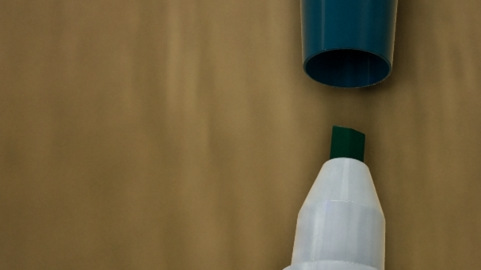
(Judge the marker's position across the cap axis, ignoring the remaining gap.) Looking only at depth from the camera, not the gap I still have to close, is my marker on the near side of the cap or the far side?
It's on the near side.

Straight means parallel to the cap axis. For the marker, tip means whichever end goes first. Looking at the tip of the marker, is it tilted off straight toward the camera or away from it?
Away

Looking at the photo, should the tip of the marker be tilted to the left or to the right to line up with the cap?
To the left.

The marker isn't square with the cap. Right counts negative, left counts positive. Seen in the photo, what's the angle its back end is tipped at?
3°
